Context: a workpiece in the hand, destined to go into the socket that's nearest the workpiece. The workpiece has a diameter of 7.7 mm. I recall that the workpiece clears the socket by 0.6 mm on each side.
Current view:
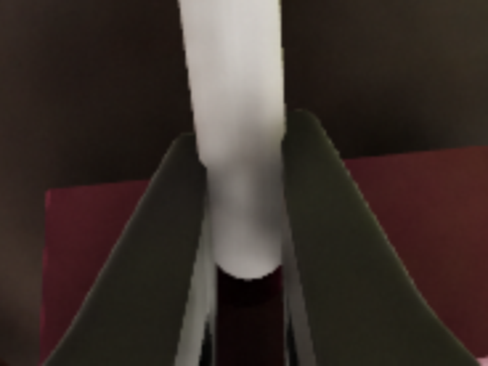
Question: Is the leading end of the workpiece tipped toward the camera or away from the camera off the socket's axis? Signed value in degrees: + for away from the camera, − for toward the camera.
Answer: 9

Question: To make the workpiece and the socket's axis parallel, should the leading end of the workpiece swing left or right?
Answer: Left

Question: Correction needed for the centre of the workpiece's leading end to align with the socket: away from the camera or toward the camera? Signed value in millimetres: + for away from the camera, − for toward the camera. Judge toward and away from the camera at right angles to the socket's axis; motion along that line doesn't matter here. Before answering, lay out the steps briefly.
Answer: Leading end at (250, 239), socket at (243, 266)
Gap along the axis ≈ 6.1 mm
Pushed straight in, it lands at (249, 281)
Its miss has a component of 15.3 px toward the camera
Scale that way ≈ 8.95 px/mm
Offset = 15.3 / 8.95 = 1.7 mm
=> 1.7

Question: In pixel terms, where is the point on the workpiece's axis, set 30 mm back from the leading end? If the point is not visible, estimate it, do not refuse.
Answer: (232, 38)

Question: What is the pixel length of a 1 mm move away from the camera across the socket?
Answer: 8.8
